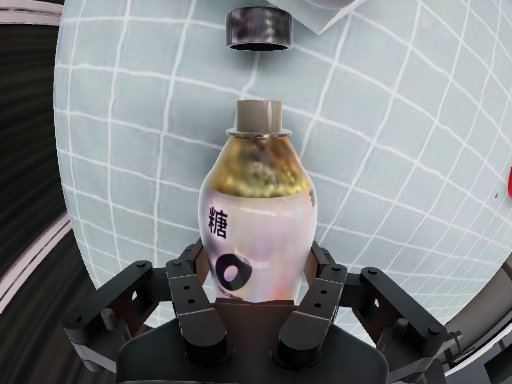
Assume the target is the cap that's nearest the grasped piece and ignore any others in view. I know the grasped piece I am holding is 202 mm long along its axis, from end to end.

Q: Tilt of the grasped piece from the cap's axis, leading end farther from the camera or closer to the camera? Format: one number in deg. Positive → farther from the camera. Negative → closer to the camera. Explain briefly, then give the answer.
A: If it were straight, the grasped piece would be seen about 96° from end-on
It's seen about 89° from end-on
Its back end leans 96 - 89 = 7° closer to the camera, so its leading end points farther from the camera
Answer: 7

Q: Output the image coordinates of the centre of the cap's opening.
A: (258, 47)

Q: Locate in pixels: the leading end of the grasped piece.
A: (259, 100)

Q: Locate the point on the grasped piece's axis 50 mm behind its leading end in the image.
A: (258, 196)

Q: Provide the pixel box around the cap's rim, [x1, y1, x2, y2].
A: [229, 42, 287, 50]

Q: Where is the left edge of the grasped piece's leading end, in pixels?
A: (236, 100)

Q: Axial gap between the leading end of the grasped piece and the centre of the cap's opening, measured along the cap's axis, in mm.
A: 26.6 mm

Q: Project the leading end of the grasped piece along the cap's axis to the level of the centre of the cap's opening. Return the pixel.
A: (259, 46)

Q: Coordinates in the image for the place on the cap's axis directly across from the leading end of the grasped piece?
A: (258, 99)
